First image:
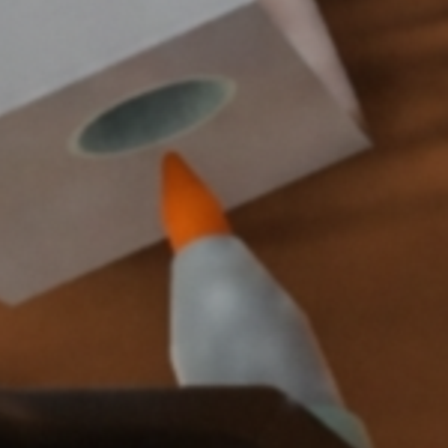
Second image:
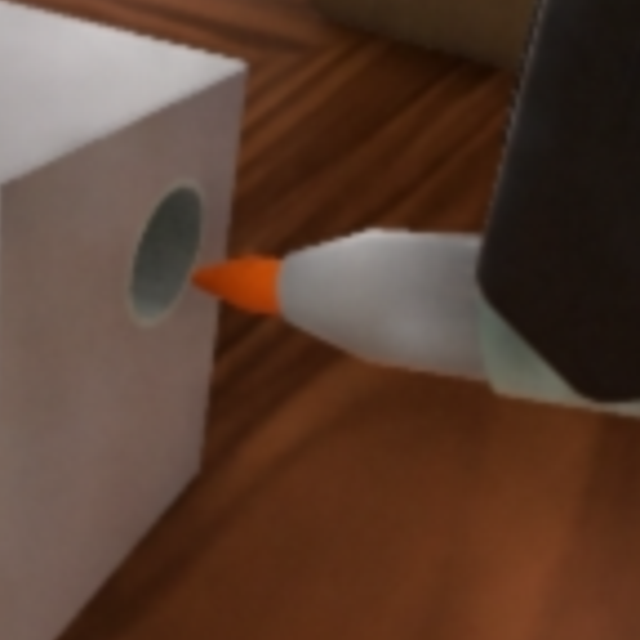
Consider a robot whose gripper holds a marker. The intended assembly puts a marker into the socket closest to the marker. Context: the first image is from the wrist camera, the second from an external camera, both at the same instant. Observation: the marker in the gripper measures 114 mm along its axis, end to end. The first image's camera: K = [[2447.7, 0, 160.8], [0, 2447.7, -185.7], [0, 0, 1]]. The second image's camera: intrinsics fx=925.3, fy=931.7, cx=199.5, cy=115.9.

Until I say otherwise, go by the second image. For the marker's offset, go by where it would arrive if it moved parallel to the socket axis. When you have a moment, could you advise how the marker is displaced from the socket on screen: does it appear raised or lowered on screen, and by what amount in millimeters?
Lowered, 1.3 mm
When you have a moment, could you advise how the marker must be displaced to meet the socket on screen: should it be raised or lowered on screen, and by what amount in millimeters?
Raised, 1.3 mm
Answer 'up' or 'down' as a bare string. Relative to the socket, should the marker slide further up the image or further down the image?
up
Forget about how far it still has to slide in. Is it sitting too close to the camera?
No
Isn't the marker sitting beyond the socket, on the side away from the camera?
Yes
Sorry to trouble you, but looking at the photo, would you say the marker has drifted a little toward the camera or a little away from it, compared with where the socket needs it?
away
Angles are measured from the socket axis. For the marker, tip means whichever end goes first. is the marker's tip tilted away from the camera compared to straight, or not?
yes
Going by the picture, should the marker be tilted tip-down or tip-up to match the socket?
tip-up
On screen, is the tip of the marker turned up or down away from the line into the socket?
down
